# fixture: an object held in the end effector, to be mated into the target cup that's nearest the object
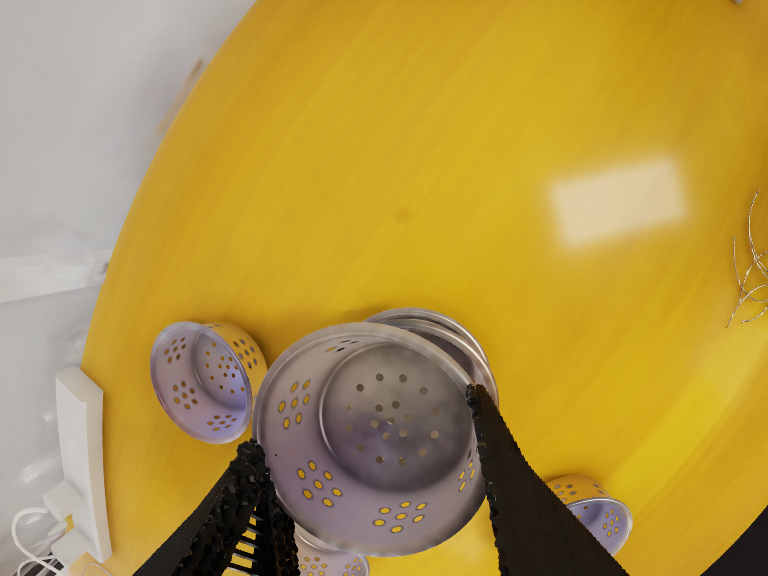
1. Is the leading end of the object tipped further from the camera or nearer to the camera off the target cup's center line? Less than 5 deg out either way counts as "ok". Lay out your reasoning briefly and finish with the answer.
Leading end at (391, 420)
30 mm back along its center line: (367, 446)
If it were straight, that would be at (377, 465)
The difference has a component of 14.4 px nearer to the camera
At about 2.65 px/mm, that's 14.4 / 2.65 = 5.4 mm
Its back end leans asin(5.4 / 30) = 10° that way, so its leading end points further from the camera
Answer: Further
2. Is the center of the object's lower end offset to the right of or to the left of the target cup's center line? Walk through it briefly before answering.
Leading end at (391, 420), target cup at (404, 411)
Gap along the axis ≈ 8.7 mm
Pushed straight in, it lands at (394, 410)
Its miss has a component of 10.4 px to the left
Scale that way ≈ 2.54 px/mm
Offset = 10.4 / 2.54 = 4.1 mm
Answer: Left
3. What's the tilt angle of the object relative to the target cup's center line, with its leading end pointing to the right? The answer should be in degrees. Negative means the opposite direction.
8
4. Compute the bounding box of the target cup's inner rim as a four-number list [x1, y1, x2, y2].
[321, 329, 491, 479]
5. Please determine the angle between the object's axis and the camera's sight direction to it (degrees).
21
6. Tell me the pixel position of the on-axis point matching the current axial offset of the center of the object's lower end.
(402, 422)
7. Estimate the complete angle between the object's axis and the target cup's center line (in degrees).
13
